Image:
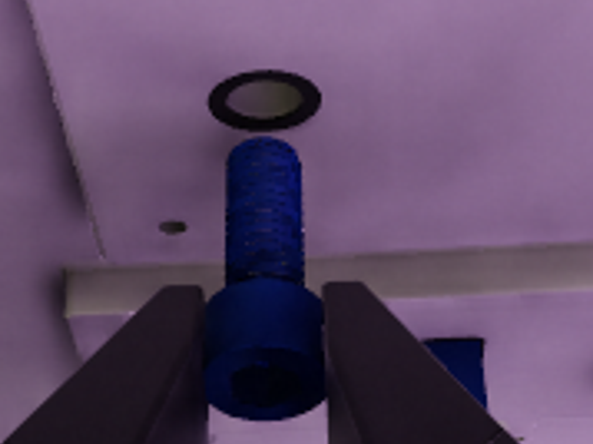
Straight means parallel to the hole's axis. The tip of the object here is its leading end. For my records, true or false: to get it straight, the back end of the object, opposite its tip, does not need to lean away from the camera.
False
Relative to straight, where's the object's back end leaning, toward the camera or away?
It's leaning toward the camera.
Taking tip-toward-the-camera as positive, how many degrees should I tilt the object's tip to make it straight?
12 degrees
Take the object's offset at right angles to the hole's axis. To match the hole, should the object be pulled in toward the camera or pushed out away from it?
Pushed out
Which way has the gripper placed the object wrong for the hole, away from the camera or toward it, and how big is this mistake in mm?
Toward the camera, 3 mm.
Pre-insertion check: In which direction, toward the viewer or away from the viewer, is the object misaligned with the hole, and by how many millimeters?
Toward the viewer, 3 mm
